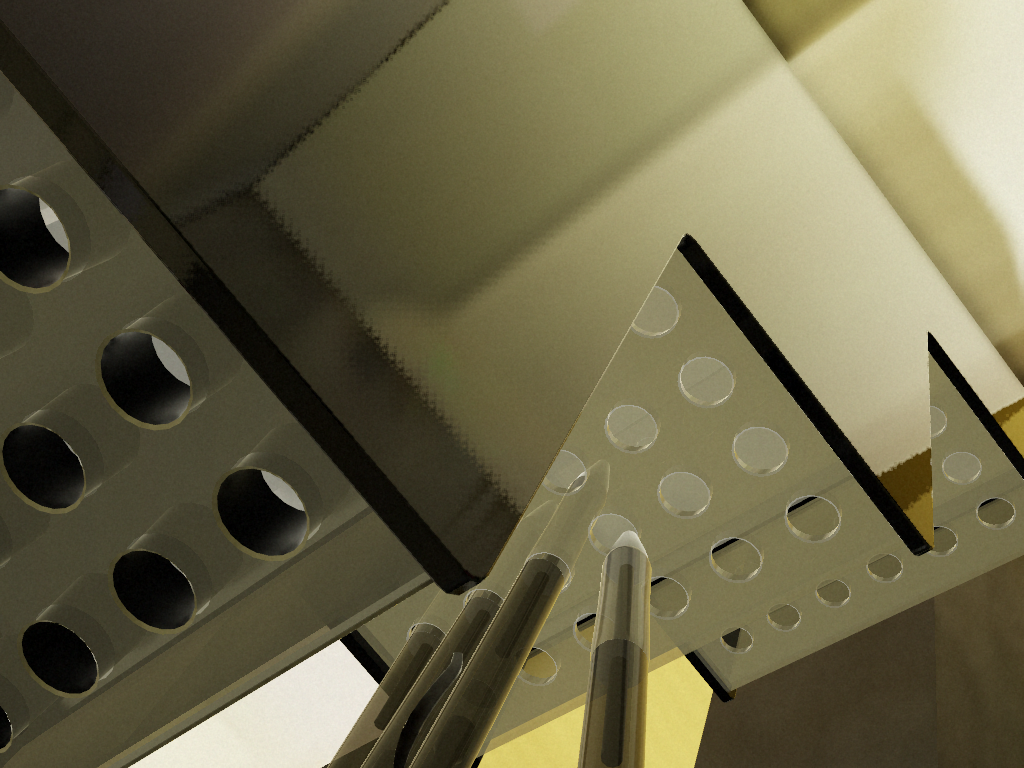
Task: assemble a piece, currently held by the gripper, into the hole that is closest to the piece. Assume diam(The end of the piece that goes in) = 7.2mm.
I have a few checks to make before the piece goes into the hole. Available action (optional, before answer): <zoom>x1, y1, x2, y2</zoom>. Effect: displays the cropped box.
<zoom>560, 460, 720, 620</zoom>
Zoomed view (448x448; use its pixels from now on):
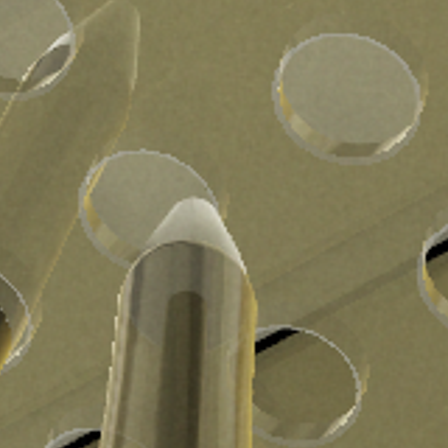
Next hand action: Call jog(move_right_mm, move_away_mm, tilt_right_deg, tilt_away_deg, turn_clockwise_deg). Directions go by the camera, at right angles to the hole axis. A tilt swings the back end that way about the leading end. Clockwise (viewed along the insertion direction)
jog(-3.4, 3.2, -8, 9, 0)
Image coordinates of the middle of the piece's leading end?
(194, 213)
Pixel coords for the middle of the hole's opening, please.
(148, 212)
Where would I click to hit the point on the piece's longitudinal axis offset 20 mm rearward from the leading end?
(185, 326)
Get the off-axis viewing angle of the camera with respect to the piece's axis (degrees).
25
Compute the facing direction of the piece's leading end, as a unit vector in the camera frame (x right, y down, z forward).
[0.13, -0.31, 0.94]
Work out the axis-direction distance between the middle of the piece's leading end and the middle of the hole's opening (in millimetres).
2
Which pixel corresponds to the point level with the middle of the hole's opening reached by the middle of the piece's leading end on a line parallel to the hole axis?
(200, 199)
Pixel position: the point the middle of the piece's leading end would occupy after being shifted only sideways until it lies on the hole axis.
(142, 226)
